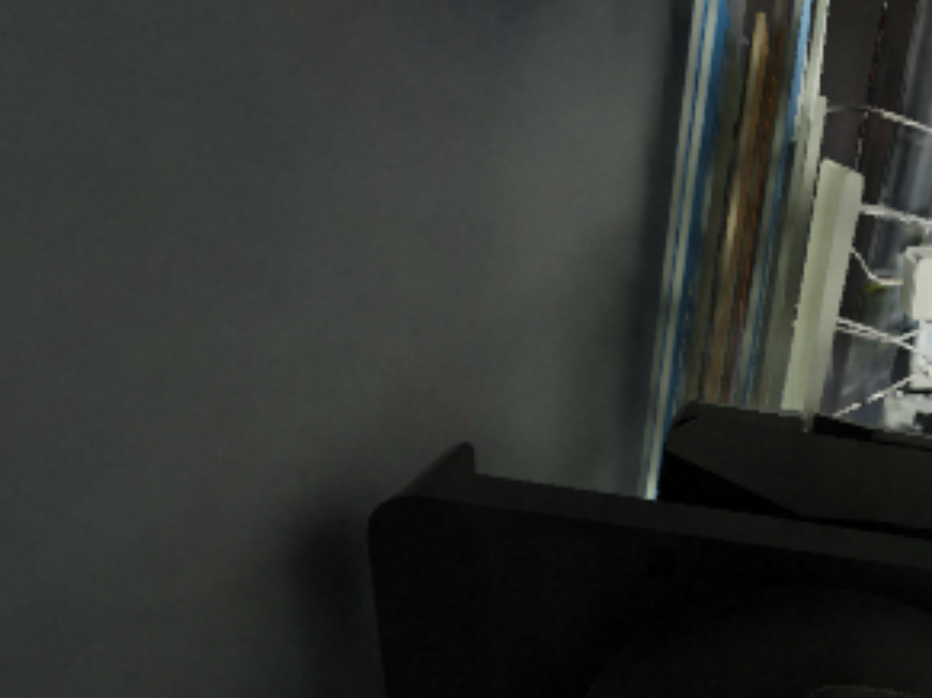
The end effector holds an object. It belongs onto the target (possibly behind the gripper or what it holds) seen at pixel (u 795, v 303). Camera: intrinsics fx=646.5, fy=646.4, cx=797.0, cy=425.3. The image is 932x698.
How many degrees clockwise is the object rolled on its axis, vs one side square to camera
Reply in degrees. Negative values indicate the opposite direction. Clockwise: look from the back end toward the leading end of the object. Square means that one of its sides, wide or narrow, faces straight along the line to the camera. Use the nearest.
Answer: -16.1
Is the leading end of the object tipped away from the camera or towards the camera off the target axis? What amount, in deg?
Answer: 0.5° towards
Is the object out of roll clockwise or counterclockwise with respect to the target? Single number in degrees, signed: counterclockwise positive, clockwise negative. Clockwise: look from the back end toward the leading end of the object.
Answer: 17.3
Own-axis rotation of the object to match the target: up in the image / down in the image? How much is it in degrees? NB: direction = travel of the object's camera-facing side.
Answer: 17.3° up
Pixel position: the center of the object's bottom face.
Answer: (798,346)
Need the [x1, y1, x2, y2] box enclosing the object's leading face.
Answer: [760, 158, 844, 658]
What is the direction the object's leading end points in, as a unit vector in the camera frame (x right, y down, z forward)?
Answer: [-0.99, -0.15, -0.05]
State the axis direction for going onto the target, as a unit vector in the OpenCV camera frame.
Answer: [-0.99, -0.15, -0.04]
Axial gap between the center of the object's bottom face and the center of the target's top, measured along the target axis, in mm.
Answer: 4 mm
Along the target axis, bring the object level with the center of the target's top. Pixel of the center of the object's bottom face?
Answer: (789,345)
